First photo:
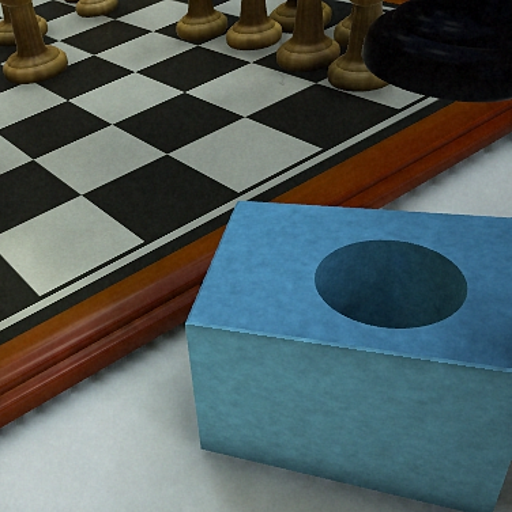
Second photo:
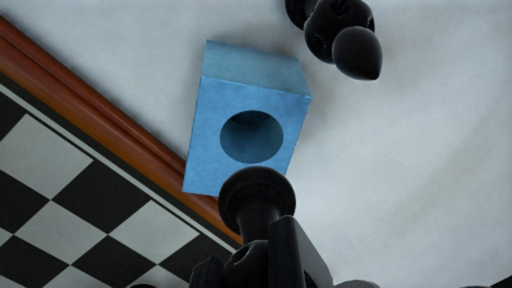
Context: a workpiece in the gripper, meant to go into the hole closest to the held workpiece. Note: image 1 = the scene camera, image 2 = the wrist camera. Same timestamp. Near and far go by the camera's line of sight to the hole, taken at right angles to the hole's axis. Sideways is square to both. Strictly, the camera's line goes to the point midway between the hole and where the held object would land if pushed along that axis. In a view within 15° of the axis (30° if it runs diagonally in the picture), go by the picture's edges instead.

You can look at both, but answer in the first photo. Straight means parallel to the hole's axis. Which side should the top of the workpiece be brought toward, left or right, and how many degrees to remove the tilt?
Left, 11°

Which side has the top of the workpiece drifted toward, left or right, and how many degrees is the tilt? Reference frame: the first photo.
Right, 11°

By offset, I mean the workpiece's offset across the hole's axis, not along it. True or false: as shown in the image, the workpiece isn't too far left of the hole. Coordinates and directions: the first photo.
True

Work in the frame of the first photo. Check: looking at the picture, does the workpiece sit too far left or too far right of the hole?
Too far right

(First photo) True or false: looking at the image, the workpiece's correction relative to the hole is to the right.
False
